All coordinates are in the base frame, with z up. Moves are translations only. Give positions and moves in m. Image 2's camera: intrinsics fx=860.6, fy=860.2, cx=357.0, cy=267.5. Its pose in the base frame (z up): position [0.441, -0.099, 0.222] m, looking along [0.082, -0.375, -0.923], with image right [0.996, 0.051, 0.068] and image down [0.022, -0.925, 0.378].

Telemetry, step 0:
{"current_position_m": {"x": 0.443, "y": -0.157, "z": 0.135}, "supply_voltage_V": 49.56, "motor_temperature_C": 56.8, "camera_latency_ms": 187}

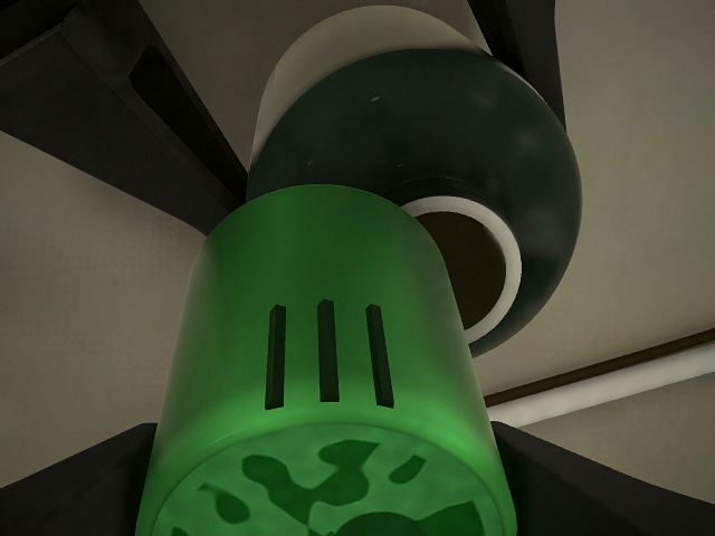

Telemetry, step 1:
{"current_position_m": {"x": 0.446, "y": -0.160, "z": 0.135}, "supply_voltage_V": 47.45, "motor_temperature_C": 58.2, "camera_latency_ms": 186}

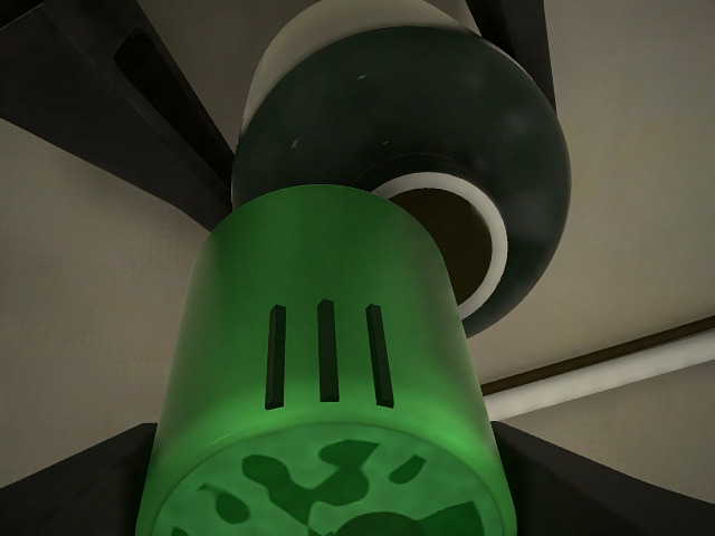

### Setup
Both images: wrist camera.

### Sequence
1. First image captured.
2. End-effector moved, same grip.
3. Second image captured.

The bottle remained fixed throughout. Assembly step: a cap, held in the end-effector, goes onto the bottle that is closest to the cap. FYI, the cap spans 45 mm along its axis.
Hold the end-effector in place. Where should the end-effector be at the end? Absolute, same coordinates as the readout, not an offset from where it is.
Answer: {"x": 0.446, "y": -0.160, "z": 0.135}
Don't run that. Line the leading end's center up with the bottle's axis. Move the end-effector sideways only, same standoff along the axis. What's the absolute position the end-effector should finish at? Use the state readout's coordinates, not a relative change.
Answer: {"x": 0.462, "y": -0.156, "z": 0.135}
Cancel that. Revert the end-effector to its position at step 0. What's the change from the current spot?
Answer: {"x": -0.003, "y": 0.003, "z": 0.000}
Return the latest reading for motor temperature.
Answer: 58.2 C
